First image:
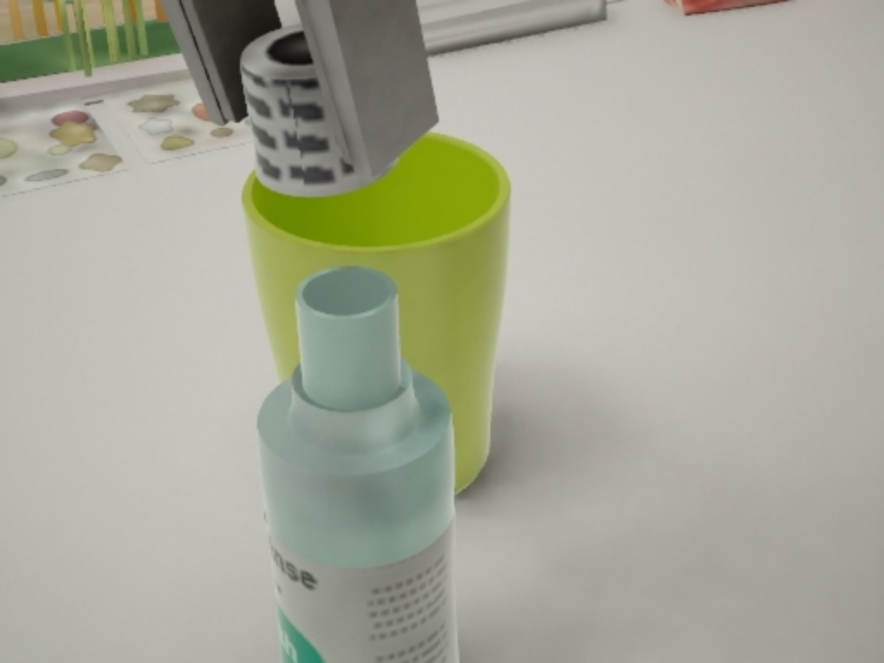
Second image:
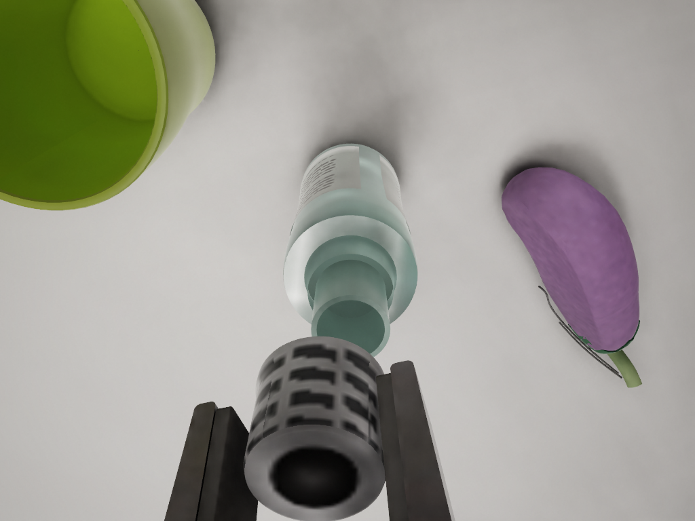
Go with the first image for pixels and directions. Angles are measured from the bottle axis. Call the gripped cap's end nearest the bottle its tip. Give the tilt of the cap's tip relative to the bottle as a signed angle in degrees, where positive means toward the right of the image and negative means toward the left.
+5°

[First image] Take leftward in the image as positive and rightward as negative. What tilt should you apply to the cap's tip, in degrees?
5°

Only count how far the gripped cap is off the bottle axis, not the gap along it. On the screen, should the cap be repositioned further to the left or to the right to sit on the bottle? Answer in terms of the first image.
It should be repositioned further to the right.

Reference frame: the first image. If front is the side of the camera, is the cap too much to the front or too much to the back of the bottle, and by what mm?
Too much to the back, 6 mm.

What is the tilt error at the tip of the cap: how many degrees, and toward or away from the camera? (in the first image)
2° away from the camera
